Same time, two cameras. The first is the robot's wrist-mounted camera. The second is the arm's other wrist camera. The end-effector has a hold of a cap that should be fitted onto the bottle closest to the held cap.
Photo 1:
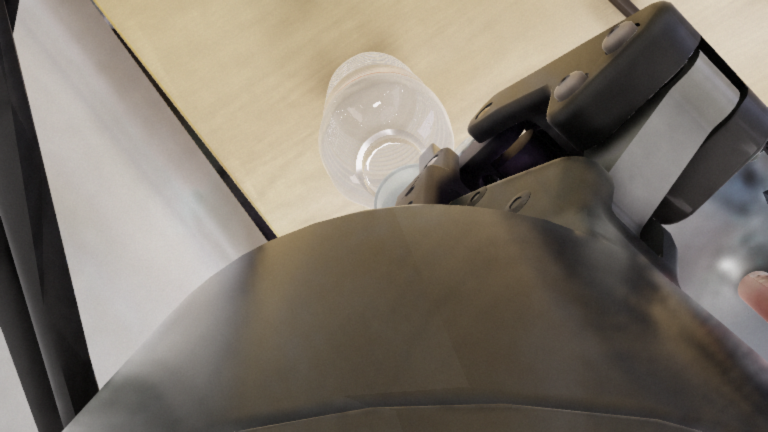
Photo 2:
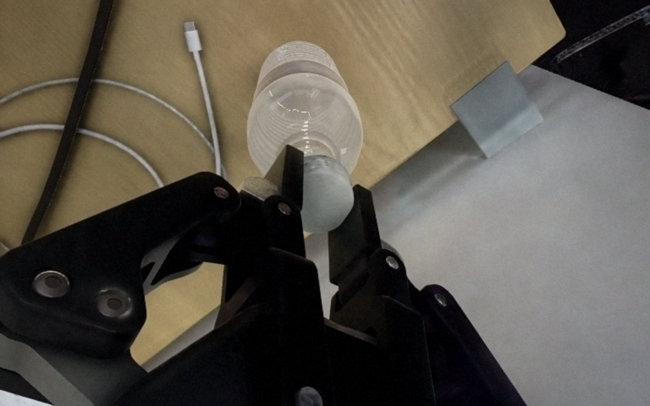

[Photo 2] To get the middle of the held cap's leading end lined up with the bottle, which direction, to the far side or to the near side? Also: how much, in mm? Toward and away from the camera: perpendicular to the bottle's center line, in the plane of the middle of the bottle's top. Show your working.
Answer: Photo 2: leading end at (315, 189), bottle at (308, 165)
Photo 1: leading end at (415, 202), bottle at (394, 168)
Let g be the gap along the axis, d the offset away from photo 2's camera, and s the offset to the right in photo 2
s ≈ 1.7 mm
In photo 2 it looks 9.6 mm out along the axis: 0.39 g + 0.92 d - 0.01 s = 9.6
In photo 1 it looks 13.4 mm out along the axis: 0.3 g - 0.33 d + 0.9 s = 13.4
Solving: g = 34.8 mm, d = -4.3 mm
So: Far side, 4.3 mm
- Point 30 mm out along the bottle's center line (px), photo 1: (401, 192)
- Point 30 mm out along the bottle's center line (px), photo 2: (311, 194)
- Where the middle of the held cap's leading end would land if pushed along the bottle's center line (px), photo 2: (311, 155)
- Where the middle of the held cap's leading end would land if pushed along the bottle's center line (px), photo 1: (404, 172)
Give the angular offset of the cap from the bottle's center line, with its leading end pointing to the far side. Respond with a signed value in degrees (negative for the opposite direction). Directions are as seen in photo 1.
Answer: -3
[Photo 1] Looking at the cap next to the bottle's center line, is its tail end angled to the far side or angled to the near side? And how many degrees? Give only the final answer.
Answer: Far side, 3 deg
